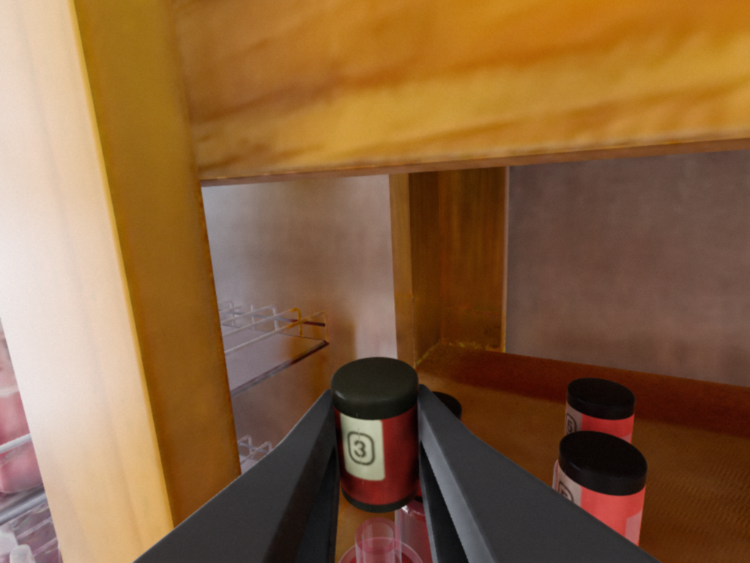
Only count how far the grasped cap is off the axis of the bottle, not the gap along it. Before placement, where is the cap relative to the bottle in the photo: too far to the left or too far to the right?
It's too far to the right.
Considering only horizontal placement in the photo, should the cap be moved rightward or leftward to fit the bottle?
It should be moved leftward.
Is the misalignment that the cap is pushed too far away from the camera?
No
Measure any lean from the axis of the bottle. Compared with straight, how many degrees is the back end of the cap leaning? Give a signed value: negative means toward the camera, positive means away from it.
-3.2°
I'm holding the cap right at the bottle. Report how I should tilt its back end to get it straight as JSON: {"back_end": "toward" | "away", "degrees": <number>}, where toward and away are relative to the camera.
{"back_end": "away", "degrees": 3.2}
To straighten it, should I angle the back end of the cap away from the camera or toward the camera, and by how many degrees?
Away from the camera, 3.2 degrees
